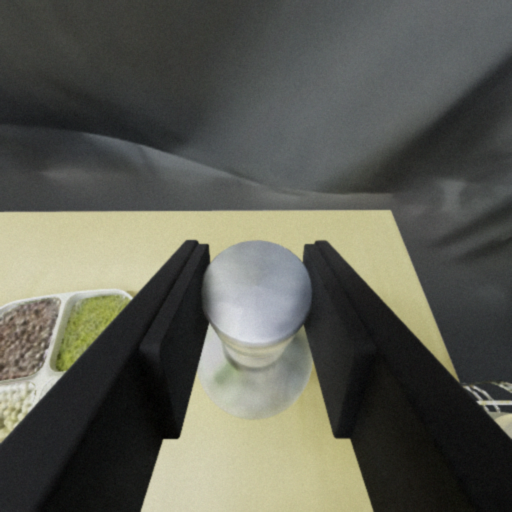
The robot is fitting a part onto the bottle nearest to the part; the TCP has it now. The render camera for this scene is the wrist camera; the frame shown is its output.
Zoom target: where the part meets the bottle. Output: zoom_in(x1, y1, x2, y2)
zoom_in(170, 240, 330, 400)
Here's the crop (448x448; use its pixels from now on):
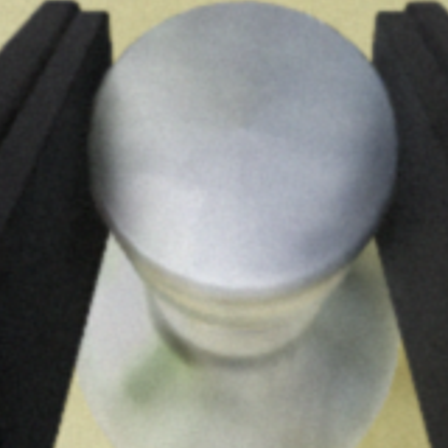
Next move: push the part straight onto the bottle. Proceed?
No. Swing the part's top 2.0° away from the camera, pivoting on its bottom. Then push it straight on.
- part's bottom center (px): [241, 200]
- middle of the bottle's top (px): [242, 214]
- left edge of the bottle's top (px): [132, 207]
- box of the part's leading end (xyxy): [119, 90, 363, 331]
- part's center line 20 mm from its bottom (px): [243, 137]
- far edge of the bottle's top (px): [248, 115]
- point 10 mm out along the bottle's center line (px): [244, 187]
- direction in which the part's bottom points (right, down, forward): [-0.01, 0.49, 0.87]
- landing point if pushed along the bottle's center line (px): [240, 212]
